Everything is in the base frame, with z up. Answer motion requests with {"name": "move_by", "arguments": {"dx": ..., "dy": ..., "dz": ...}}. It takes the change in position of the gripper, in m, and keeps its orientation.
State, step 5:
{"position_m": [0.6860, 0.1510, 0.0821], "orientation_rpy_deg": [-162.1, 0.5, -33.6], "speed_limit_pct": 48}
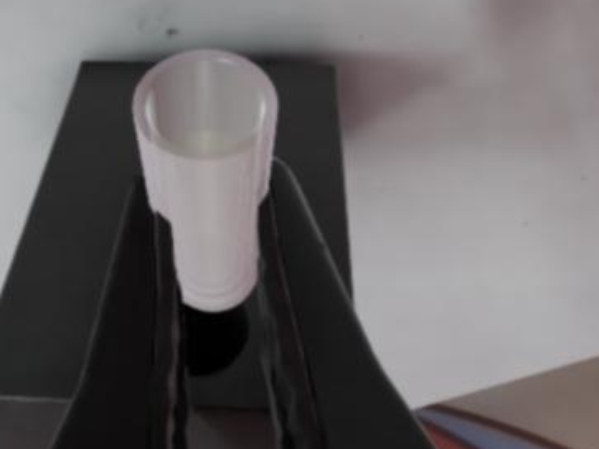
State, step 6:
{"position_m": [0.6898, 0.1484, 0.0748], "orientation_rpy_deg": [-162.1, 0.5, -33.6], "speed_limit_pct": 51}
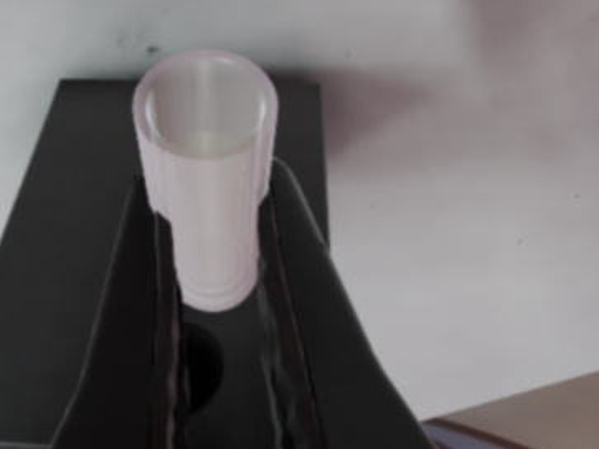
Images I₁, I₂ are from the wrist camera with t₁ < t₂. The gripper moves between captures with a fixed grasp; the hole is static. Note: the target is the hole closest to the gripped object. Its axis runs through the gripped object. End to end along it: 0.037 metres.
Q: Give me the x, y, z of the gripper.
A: [0.6898, 0.1484, 0.0748]
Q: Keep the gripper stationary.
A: {"name": "move_by", "arguments": {"dx": 0.0000, "dy": 0.0000, "dz": 0.0000}}
